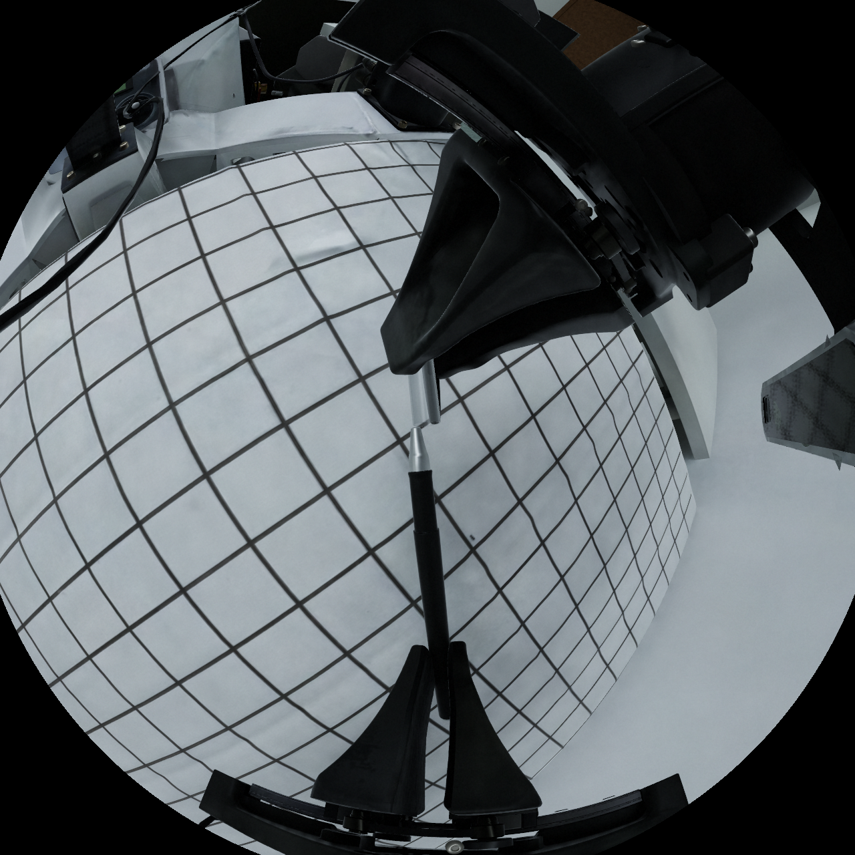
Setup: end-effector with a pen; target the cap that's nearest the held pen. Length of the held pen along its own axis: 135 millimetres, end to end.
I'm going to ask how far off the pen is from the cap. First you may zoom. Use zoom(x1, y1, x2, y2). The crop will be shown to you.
zoom(340, 390, 460, 510)
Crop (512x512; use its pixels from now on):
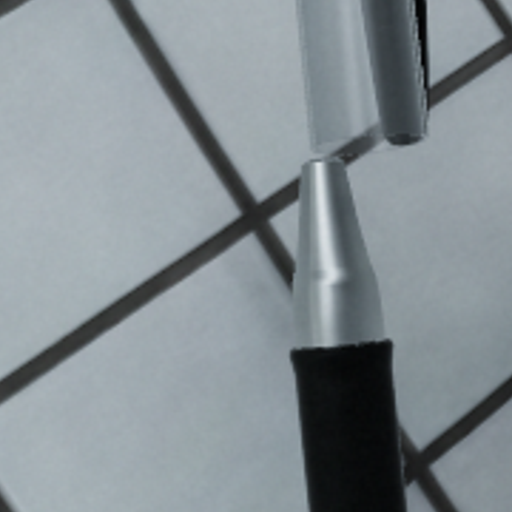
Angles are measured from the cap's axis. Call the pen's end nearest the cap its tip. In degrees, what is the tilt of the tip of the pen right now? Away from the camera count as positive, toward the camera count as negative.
-4°
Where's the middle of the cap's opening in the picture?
[369, 144]
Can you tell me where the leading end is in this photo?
[322, 159]
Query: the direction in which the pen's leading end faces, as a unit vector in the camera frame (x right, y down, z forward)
[-0.10, -0.99, 0.06]
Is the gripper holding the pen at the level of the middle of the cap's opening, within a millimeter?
Yes
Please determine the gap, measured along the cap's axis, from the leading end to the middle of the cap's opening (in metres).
0.0005
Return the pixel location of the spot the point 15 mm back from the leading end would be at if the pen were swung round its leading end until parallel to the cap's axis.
[341, 340]
